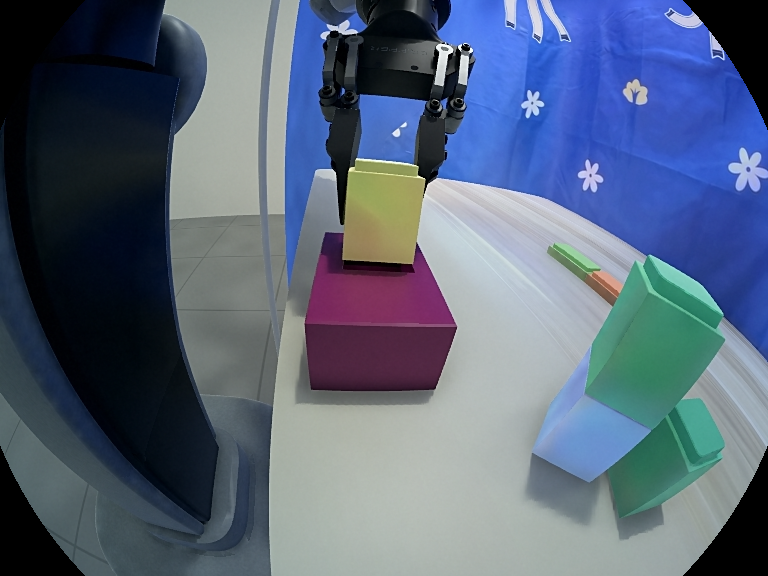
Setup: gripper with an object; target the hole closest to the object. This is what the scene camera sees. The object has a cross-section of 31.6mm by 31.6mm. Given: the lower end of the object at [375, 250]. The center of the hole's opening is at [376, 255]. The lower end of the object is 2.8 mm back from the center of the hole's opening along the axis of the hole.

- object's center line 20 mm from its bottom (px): [379, 210]
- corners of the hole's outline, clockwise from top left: [344, 240], [403, 244], [415, 272], [342, 269]
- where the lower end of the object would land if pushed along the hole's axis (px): [375, 255]
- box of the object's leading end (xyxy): [342, 238, 413, 264]
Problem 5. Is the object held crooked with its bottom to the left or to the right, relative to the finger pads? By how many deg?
0°
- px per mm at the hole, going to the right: 2.0
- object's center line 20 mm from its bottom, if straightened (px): [380, 211]
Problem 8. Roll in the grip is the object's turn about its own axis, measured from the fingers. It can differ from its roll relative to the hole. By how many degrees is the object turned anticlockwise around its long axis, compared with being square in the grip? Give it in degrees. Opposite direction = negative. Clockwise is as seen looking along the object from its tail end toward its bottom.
7
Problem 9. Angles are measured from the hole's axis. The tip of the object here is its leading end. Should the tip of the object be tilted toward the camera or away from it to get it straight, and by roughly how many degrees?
Away from the camera, 5°
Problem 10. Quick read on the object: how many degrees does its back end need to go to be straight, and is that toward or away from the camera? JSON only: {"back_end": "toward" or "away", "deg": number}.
{"back_end": "toward", "deg": 5}
